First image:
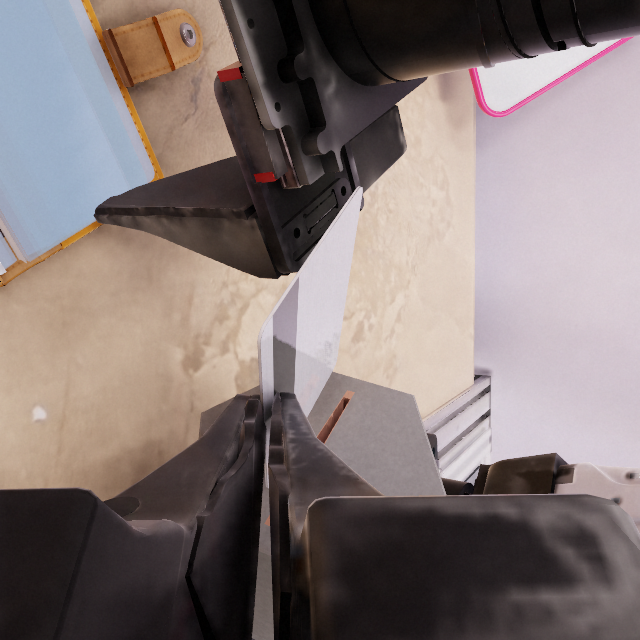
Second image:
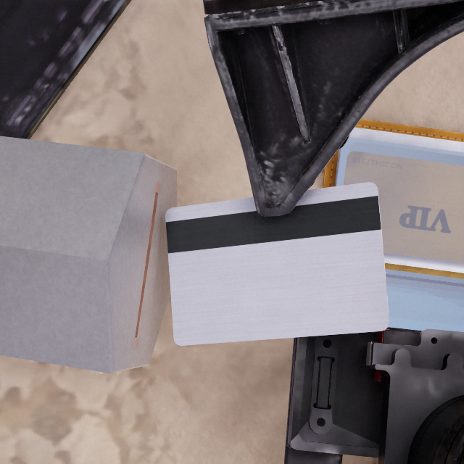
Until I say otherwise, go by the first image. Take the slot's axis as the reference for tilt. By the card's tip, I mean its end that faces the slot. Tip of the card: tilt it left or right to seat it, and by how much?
Right by 3.4°

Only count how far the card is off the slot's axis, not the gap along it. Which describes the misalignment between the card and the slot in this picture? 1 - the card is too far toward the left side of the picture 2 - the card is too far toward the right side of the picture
1

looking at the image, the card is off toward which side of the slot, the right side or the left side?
the left side

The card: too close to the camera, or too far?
Too far

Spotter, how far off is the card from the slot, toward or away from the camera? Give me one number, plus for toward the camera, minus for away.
-5.6 mm

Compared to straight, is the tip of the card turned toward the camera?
No

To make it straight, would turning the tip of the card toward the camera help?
Yes

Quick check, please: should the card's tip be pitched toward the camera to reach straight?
Yes
